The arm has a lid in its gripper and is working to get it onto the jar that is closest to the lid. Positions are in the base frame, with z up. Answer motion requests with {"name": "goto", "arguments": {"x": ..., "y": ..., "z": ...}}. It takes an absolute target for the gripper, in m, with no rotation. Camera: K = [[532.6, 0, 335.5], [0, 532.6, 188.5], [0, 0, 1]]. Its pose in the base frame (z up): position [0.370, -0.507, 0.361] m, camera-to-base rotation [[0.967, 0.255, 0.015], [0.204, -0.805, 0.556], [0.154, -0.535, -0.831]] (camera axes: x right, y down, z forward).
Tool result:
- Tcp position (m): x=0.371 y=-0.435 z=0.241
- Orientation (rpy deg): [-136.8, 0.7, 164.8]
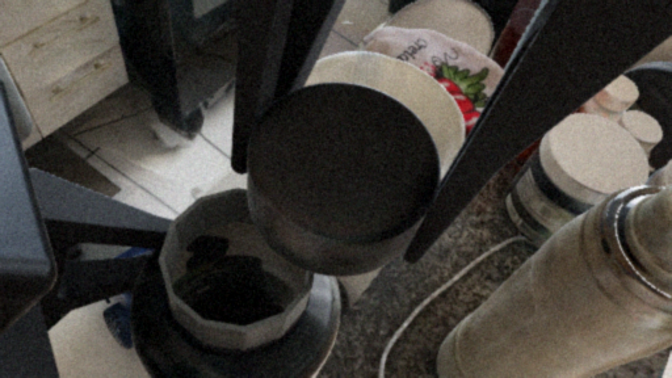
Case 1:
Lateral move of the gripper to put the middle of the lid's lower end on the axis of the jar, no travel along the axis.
{"name": "goto", "arguments": {"x": 0.351, "y": -0.454, "z": 0.241}}
